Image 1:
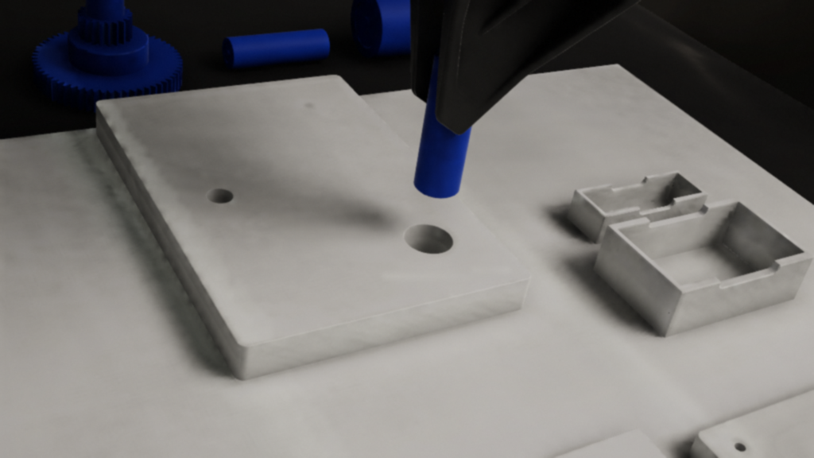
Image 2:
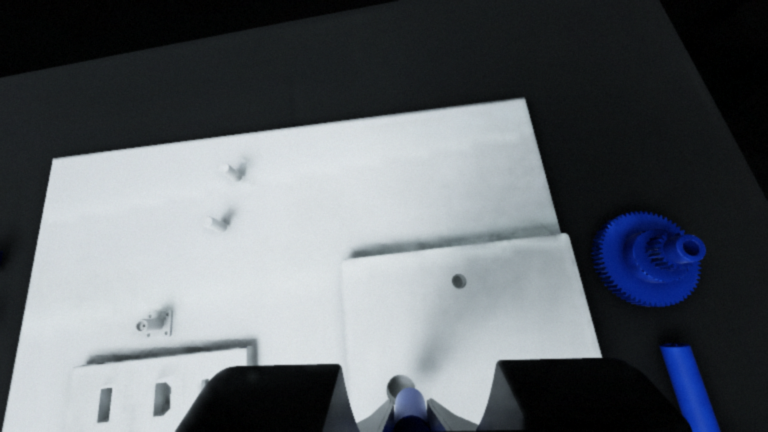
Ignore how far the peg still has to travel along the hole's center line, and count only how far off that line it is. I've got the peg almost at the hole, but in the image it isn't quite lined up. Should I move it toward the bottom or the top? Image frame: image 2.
top
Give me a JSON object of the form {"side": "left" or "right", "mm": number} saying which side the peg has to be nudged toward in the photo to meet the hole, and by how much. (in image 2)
{"side": "left", "mm": 5}
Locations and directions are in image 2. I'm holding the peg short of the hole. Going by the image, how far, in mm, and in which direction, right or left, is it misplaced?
5 mm, right
